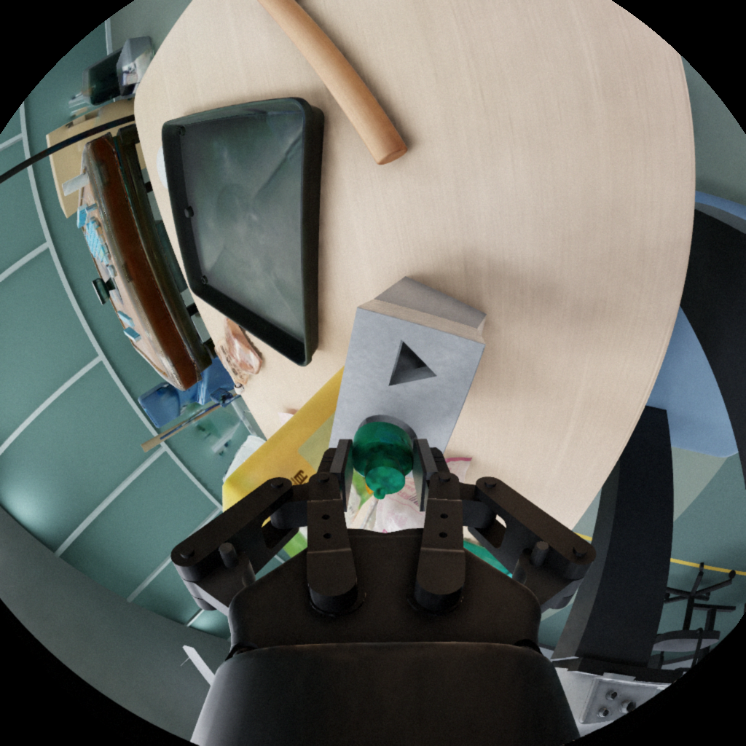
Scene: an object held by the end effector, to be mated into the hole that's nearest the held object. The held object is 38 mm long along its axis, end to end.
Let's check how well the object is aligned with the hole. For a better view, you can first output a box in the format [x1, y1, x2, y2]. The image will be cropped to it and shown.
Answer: [340, 370, 480, 510]
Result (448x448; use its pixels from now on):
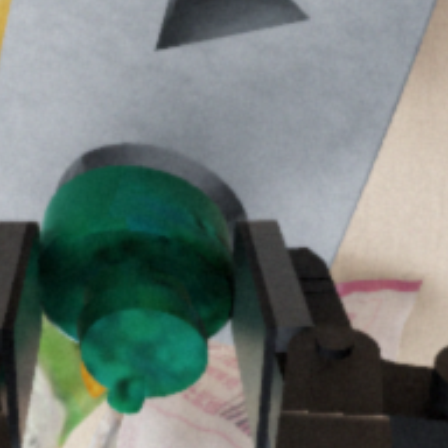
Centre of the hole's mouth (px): (151, 220)
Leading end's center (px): (136, 235)
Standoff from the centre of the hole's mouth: 13.9 mm
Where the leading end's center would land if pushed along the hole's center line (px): (149, 198)
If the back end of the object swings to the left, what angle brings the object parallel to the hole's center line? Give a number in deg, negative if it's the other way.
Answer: 12
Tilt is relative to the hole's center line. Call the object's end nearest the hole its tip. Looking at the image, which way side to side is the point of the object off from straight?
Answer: Left
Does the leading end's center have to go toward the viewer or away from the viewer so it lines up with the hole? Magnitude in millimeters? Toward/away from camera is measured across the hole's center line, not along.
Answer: 4.8 mm away
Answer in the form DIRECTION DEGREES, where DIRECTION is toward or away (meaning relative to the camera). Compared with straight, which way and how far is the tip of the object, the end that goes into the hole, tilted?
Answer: away 5
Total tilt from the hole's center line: 13°
